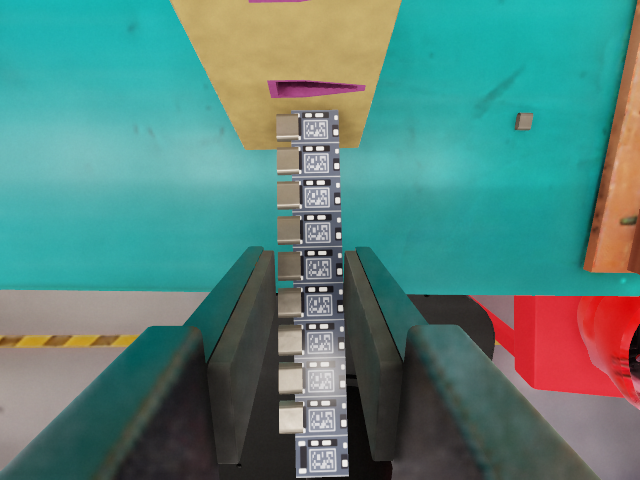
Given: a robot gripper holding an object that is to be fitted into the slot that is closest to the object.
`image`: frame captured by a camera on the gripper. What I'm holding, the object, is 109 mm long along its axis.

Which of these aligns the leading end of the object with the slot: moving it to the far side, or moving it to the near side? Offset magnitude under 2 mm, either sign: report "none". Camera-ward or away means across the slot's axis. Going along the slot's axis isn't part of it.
Near side

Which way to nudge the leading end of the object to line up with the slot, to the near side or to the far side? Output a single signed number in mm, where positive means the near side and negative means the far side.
9.7

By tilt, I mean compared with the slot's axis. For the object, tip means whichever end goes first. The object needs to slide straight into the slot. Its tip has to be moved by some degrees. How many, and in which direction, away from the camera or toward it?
4 degrees, away from the camera.

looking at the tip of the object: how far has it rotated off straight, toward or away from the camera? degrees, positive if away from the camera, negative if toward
-4°

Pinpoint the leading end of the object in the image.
[307, 110]

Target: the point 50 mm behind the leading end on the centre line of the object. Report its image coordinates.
[312, 268]

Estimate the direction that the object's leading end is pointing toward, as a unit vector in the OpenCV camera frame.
[-0.04, -1.00, 0.09]

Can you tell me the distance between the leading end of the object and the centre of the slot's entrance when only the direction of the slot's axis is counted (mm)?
0.6 mm

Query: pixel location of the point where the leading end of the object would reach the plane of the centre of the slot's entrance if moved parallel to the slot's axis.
[307, 109]

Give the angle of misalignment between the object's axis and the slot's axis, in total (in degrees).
4°
